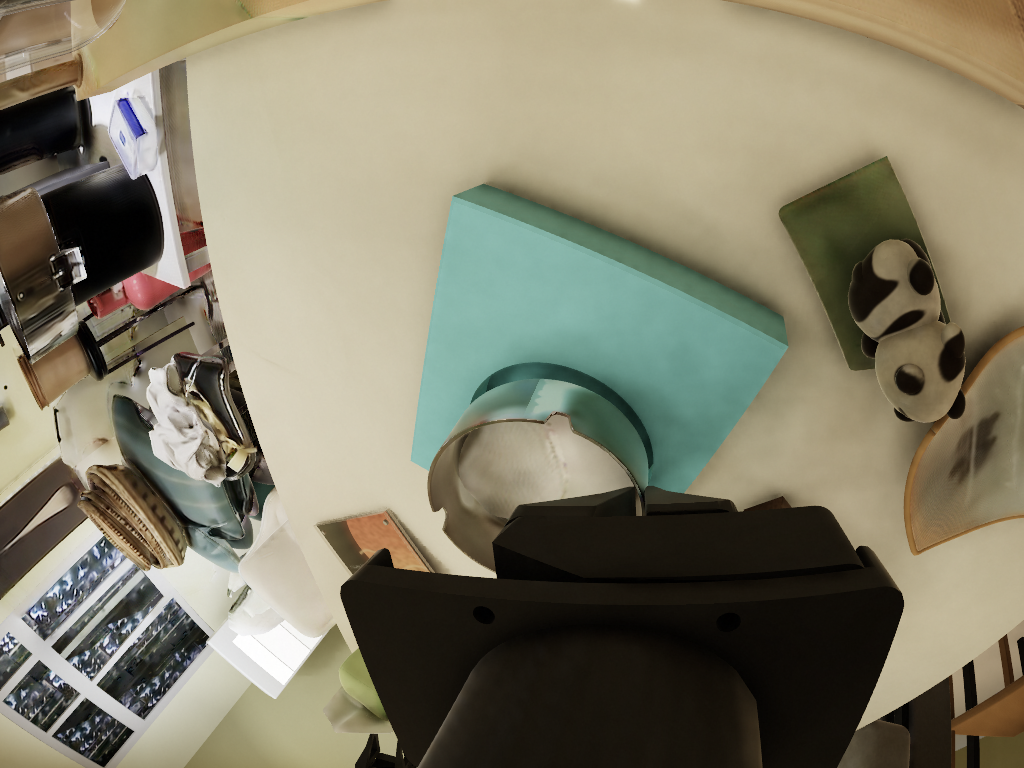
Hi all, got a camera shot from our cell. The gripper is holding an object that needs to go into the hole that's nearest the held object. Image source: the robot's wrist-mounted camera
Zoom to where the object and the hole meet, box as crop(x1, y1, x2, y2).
crop(310, 250, 690, 630)
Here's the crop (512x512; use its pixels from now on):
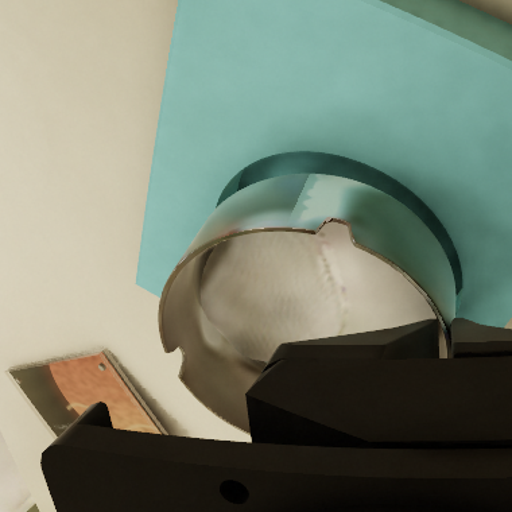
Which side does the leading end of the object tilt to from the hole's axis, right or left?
left
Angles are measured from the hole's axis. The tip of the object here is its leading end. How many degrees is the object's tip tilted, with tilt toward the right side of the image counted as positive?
-7°
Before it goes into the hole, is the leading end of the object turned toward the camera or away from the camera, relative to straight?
away
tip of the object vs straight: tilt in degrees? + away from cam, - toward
+10°
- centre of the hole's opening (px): (331, 268)
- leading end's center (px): (321, 290)
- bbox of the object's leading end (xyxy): [196, 171, 454, 384]
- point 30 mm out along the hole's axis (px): (294, 333)
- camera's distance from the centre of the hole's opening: 20.5 cm
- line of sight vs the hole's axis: 45°
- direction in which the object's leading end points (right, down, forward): [0.25, -0.45, 0.86]
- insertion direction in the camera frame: [0.41, -0.52, 0.75]
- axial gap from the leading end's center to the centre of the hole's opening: 10 mm
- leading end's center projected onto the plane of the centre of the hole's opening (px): (332, 269)
